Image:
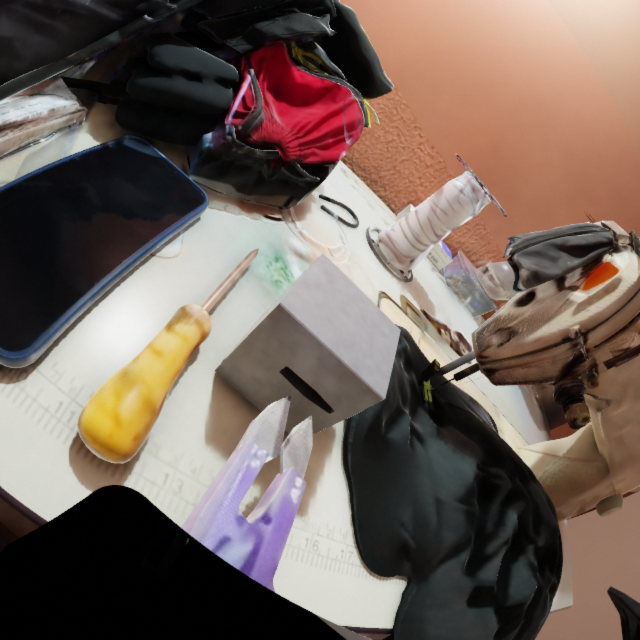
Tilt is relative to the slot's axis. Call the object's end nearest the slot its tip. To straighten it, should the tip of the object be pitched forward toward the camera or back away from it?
The tip should be pitched forward toward the camera.
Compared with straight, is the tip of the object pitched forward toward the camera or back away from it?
The tip is pitched back away from the camera.
